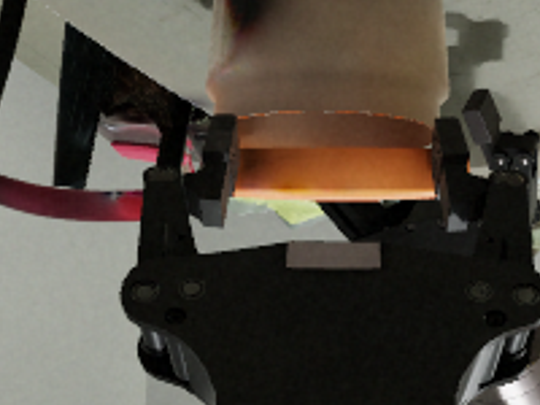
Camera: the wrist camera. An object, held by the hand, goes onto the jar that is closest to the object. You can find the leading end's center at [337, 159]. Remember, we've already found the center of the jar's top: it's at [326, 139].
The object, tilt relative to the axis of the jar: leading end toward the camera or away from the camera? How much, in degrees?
Toward, 7 deg
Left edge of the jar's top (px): [213, 135]
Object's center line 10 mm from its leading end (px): [337, 187]
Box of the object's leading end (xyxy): [206, 147, 468, 167]
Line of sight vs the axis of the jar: 77 deg
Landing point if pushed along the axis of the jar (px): [337, 131]
